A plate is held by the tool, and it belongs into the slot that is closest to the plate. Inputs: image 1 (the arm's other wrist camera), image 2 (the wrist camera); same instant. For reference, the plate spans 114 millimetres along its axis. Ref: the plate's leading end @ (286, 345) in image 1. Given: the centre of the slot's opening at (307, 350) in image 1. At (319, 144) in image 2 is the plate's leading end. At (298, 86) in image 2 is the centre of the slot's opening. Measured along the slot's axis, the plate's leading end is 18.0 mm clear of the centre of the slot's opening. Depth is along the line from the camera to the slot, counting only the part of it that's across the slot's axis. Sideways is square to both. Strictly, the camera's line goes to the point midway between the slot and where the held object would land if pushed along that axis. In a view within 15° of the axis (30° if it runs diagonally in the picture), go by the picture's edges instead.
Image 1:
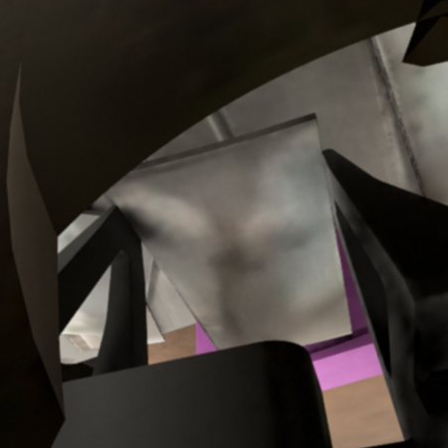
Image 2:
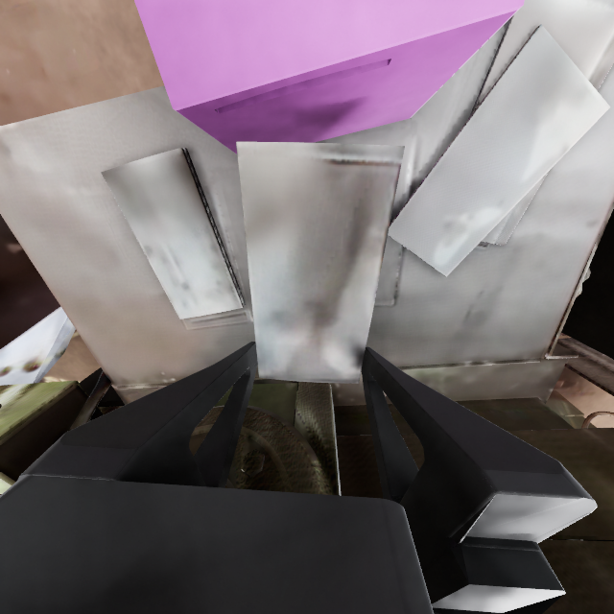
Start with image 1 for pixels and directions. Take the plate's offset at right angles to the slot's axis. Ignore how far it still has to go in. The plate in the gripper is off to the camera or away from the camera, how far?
To the camera, 1 mm.
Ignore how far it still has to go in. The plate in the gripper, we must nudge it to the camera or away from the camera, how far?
Away from the camera, 1 mm.
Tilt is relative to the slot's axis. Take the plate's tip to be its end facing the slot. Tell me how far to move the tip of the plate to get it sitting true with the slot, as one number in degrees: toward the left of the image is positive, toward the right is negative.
-11°
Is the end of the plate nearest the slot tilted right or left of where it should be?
left
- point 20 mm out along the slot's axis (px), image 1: (291, 333)
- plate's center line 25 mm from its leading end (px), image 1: (274, 317)
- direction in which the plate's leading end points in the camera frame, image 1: [0.25, 0.58, 0.78]
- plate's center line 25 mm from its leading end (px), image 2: (316, 219)
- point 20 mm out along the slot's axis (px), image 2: (309, 156)
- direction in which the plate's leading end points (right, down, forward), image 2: [0.03, -0.90, -0.44]
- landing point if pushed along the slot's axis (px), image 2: (310, 76)
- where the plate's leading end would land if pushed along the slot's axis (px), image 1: (301, 359)
